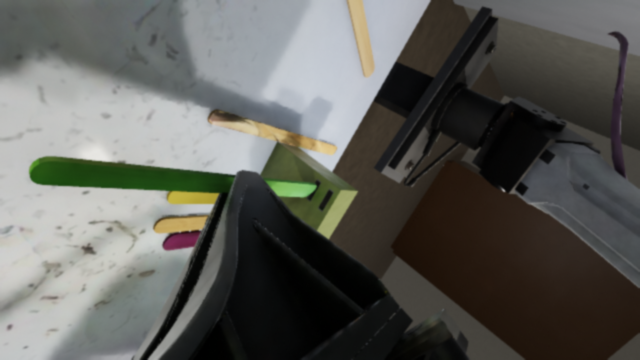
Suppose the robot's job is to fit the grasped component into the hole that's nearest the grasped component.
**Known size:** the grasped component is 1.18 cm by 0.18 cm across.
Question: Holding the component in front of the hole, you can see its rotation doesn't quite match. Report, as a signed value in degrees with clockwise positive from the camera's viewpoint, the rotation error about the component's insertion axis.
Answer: +16 degrees
